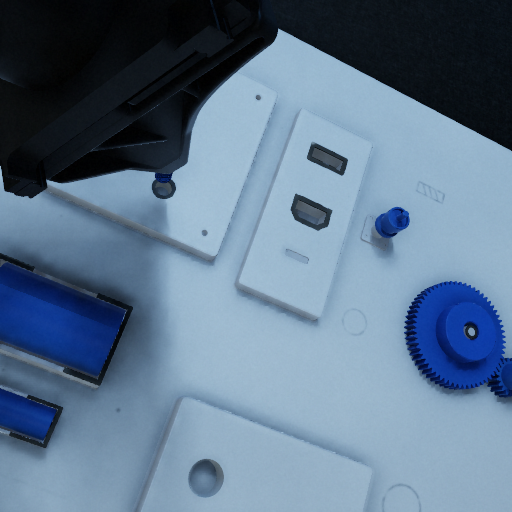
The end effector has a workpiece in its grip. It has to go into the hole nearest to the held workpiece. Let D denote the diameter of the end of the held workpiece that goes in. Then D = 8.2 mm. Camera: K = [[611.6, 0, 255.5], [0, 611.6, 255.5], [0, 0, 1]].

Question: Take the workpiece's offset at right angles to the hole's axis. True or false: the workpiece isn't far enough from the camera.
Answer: True
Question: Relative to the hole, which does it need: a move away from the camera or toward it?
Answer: away
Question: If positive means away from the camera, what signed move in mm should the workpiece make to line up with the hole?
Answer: +2.6 mm
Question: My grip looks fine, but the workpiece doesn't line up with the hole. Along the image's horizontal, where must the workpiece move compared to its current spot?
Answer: To the right of it.
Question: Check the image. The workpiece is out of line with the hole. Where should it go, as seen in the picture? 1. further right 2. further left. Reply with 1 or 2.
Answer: 1
